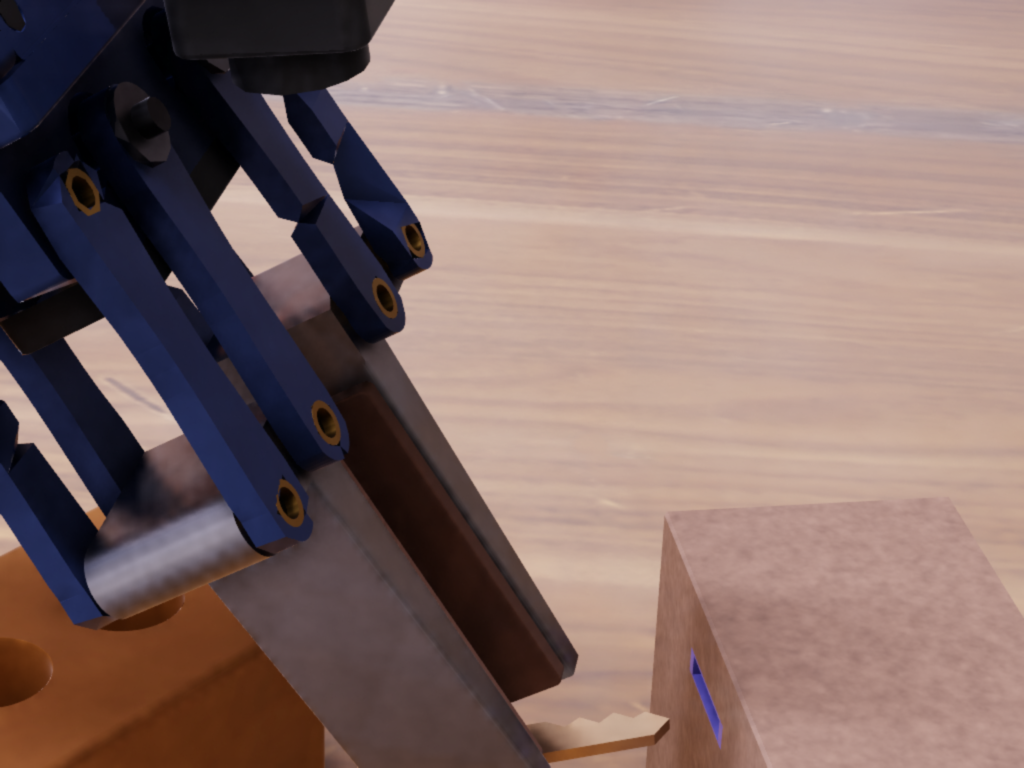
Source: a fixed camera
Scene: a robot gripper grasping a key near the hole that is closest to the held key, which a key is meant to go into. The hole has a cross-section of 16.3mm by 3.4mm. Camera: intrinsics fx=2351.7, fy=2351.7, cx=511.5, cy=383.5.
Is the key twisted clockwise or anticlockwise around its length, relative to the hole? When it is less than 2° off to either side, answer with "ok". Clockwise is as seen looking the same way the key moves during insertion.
ok

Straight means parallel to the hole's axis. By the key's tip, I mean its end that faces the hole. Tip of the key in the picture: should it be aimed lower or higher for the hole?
lower

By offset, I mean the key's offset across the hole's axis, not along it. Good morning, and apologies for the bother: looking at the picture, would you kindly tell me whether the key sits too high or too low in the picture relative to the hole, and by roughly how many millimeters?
Too low, by 3.6 mm

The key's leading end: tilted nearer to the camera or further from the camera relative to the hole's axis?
nearer
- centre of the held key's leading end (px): [669, 724]
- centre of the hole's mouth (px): [705, 697]
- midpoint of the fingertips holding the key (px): [486, 726]
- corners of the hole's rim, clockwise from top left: [694, 655], [719, 721], [717, 740], [692, 674]
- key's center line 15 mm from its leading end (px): [568, 740]
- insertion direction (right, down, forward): [0.99, -0.04, 0.15]
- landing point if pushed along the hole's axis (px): [707, 721]
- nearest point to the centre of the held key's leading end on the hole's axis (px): [667, 699]
